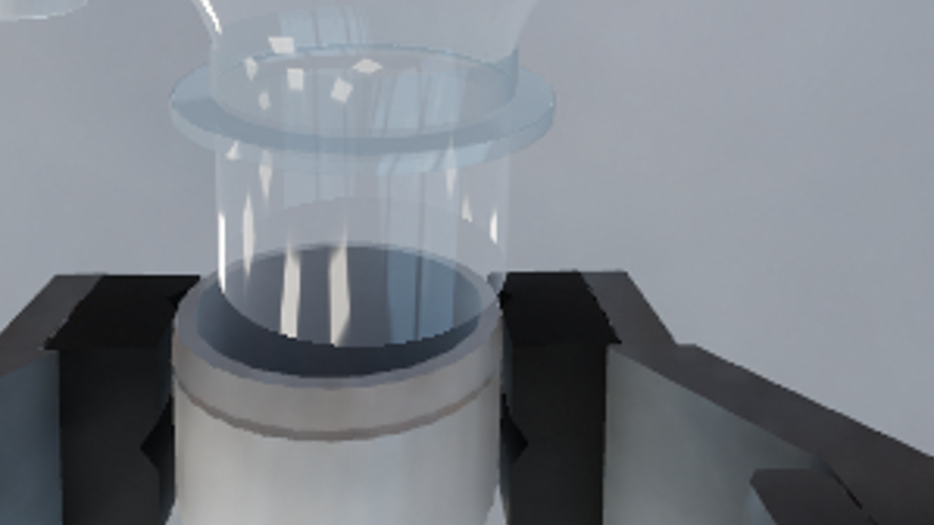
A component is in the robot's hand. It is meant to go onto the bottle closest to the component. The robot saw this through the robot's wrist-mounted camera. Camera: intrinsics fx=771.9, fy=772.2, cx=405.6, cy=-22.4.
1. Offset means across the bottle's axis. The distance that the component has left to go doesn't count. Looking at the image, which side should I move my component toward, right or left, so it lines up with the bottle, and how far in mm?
Right, 2.1 mm
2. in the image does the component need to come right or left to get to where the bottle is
right
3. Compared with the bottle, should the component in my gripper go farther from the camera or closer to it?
It should go closer to the camera.
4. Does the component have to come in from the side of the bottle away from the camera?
Yes
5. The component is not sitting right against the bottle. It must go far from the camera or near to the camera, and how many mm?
Near to the camera, by 3.1 mm.
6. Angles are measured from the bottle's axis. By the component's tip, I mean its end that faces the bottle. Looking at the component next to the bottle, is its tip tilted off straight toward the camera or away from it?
Its tip is tilted off away from the camera.
